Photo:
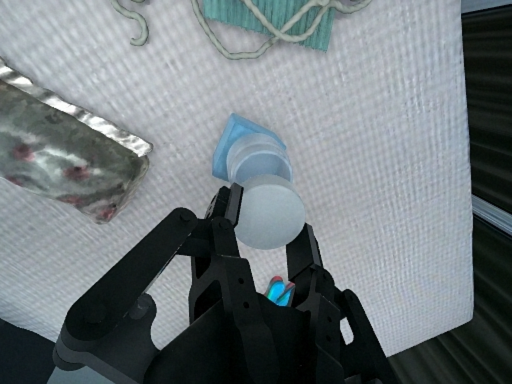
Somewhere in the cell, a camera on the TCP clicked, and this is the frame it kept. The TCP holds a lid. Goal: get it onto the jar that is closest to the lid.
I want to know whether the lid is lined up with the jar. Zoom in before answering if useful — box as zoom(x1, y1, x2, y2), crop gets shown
zoom(180, 100, 350, 270)
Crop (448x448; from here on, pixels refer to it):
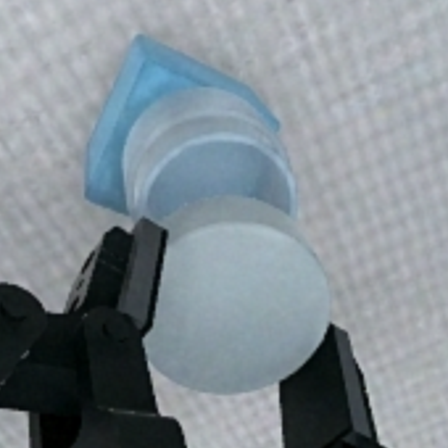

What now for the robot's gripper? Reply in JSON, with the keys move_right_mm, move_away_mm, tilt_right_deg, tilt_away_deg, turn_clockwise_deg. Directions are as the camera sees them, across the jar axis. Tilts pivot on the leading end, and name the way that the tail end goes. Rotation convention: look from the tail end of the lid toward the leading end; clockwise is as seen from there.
{"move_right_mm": 5.1, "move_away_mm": -15.1, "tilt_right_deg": 3, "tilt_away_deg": 3, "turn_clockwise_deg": 0}
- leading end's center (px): [224, 280]
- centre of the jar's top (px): [219, 212]
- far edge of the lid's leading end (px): [251, 350]
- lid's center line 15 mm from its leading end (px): [230, 309]
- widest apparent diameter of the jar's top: 164 px
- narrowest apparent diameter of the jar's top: 146 px
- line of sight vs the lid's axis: 29.8 degrees
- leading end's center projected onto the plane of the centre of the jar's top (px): [218, 262]
